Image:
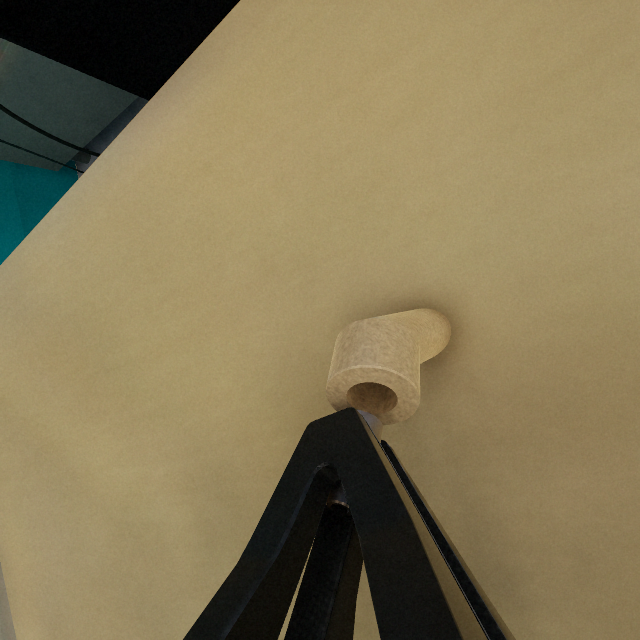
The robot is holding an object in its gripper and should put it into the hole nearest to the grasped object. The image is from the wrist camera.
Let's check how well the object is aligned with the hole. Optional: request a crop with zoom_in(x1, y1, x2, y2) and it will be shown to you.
zoom_in(240, 340, 440, 540)
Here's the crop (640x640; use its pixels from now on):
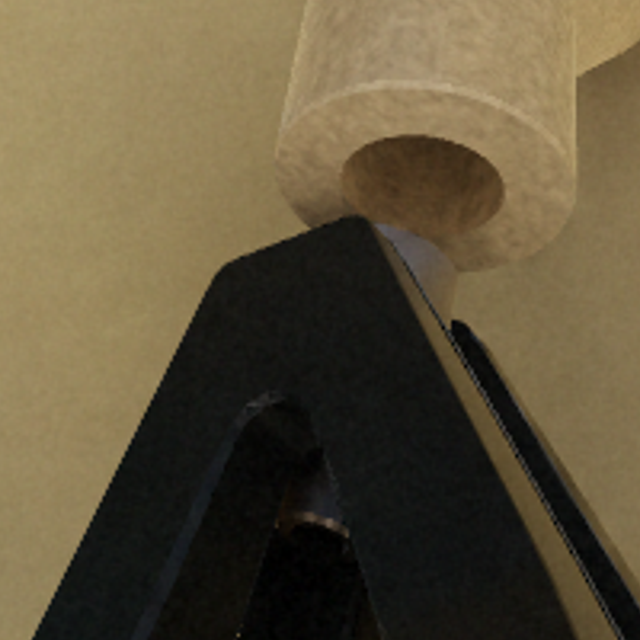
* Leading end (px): (388, 258)
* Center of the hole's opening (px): (421, 187)
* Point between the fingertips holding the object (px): (352, 306)
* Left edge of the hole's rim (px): (339, 175)
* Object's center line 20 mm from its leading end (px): (329, 493)
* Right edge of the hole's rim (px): (505, 199)
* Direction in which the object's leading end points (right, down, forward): [0.28, -0.68, 0.68]
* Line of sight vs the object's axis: 59 degrees
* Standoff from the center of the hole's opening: 2.7 mm
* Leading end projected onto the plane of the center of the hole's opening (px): (391, 231)
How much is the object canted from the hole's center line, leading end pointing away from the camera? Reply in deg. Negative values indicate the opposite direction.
-2
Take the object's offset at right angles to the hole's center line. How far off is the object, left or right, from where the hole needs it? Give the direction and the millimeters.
2.0 mm left
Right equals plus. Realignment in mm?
2.0 mm
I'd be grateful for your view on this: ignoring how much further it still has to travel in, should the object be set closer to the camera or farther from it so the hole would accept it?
closer
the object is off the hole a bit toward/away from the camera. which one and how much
away, 6.6 mm
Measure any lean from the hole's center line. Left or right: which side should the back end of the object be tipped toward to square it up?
Right
